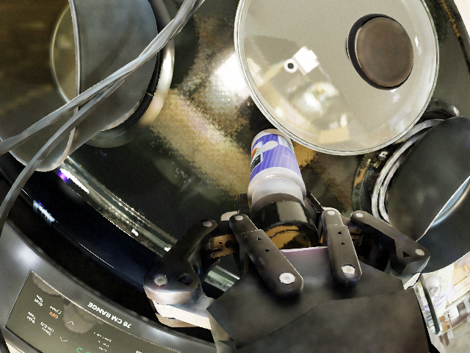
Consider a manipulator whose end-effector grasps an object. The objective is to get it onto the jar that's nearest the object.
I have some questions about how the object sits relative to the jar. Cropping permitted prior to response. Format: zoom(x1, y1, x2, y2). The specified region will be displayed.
zoom(220, 160, 320, 260)
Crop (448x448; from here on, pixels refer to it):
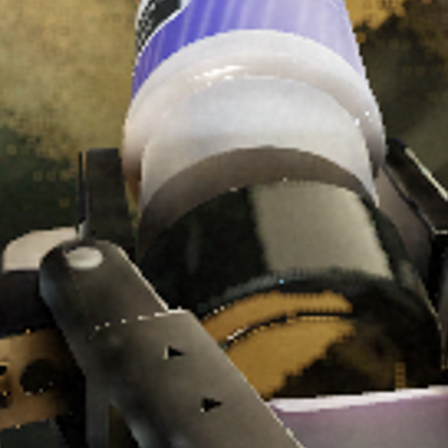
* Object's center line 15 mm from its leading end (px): [288, 365]
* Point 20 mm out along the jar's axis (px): [266, 344]
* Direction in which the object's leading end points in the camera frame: [0.00, -0.47, 0.88]
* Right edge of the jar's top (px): [383, 232]
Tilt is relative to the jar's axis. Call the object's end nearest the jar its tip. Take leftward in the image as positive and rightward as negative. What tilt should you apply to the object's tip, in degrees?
-7°
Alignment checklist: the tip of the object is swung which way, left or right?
left
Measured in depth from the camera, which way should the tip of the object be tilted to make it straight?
Toward the camera
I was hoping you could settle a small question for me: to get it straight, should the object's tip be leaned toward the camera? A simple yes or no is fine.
Yes
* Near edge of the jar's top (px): [252, 147]
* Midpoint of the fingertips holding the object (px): [237, 192]
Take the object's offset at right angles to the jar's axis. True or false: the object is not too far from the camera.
False
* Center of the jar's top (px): [260, 244]
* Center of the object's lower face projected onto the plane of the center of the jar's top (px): [269, 272]
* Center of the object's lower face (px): [271, 296]
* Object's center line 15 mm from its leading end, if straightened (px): [275, 373]
